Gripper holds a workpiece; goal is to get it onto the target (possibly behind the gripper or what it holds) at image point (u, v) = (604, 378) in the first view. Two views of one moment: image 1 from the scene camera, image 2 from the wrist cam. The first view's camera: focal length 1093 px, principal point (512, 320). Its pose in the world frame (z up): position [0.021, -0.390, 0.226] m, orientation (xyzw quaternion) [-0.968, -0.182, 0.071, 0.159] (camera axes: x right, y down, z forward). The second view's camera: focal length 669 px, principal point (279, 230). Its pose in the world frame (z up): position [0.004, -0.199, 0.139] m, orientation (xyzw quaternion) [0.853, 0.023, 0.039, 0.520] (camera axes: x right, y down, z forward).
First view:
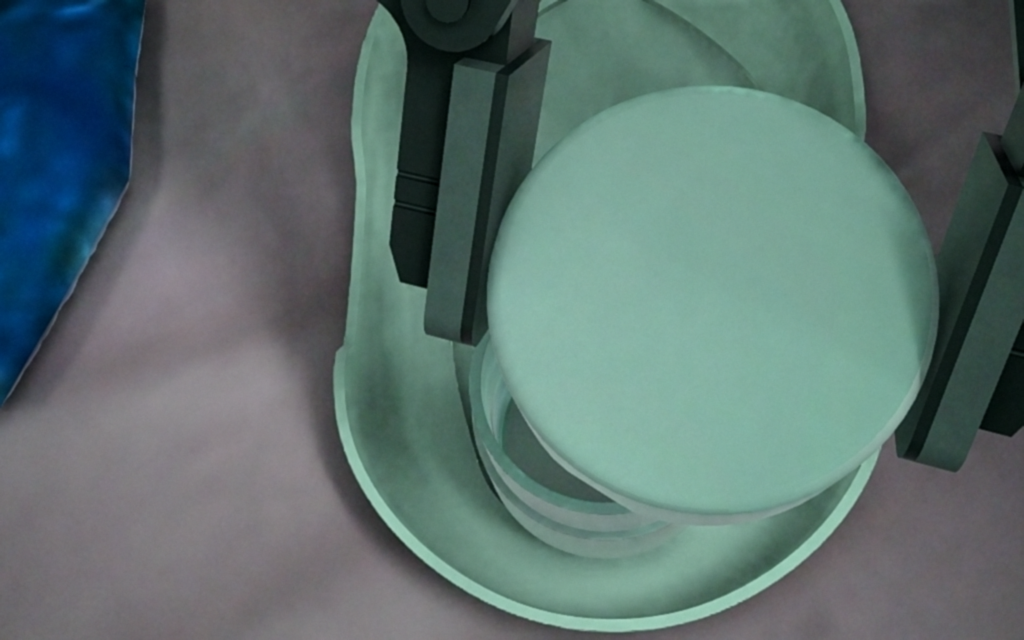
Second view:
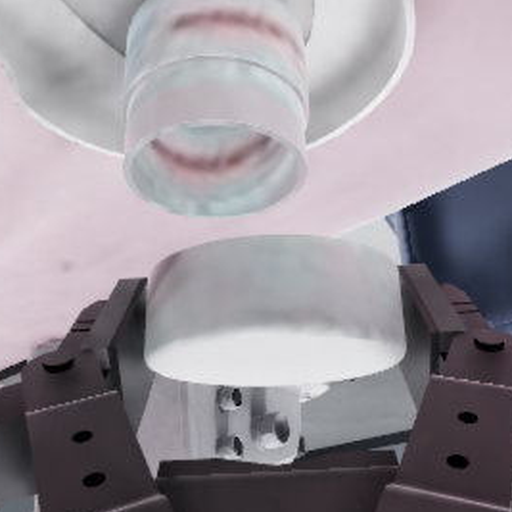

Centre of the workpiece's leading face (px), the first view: (700, 324)
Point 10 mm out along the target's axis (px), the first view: (604, 360)
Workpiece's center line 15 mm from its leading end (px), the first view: (706, 294)
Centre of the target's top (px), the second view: (216, 176)
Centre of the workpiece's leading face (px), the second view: (273, 280)
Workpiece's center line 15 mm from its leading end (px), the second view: (275, 346)
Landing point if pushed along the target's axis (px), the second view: (268, 168)
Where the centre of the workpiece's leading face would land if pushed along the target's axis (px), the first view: (685, 383)
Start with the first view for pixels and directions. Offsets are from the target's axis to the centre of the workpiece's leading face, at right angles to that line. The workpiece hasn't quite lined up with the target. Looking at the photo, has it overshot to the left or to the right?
It has overshot to the right.
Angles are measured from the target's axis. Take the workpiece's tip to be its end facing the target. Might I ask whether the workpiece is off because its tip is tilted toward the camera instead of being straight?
No
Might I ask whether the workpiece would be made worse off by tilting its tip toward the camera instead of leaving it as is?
No
